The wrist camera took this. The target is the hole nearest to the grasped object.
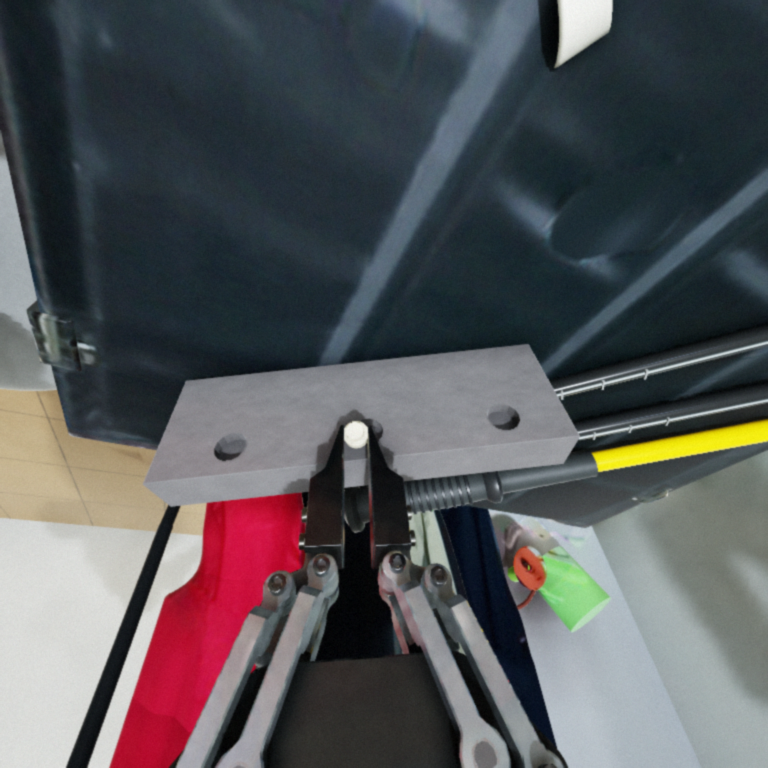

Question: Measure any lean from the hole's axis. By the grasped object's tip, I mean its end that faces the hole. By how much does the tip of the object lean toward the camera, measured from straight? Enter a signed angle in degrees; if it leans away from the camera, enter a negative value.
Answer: -19°
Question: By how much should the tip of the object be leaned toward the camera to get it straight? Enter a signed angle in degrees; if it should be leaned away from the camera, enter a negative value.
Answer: 19°
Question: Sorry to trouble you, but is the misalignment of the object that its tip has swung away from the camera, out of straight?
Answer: Yes
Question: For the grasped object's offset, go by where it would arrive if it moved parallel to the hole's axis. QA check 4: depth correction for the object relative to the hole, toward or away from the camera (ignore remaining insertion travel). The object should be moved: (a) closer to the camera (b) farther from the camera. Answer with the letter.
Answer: b
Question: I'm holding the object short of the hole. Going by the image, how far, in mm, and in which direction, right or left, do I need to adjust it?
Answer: 5.2 mm, right
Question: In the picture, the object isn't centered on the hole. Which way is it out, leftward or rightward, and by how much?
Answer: Leftward, 5.2 mm
